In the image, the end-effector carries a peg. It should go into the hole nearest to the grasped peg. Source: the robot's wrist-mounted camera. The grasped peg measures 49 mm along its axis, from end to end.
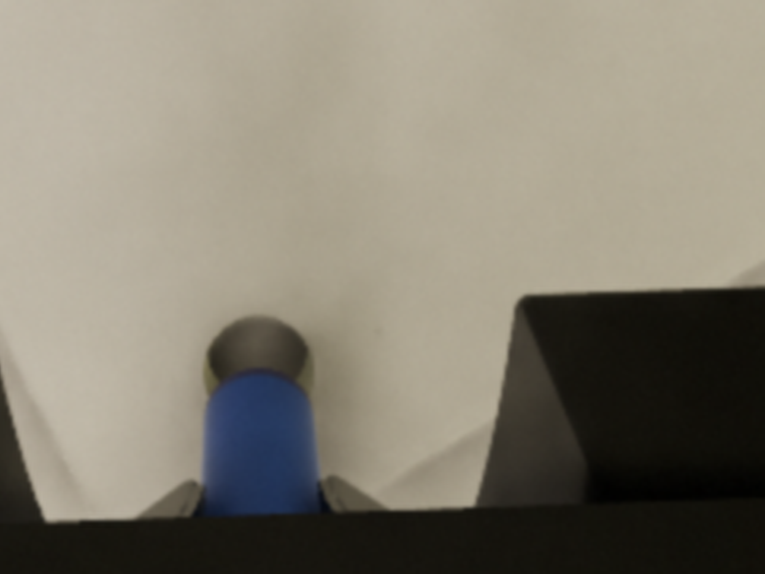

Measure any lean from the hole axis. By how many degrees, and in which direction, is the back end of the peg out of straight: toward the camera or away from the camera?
13°, away from the camera
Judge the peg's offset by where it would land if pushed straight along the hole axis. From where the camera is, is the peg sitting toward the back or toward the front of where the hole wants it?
back
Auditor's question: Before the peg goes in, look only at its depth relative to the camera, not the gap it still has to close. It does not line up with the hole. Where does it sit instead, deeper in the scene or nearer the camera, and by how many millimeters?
Deeper in the scene, 3.5 mm
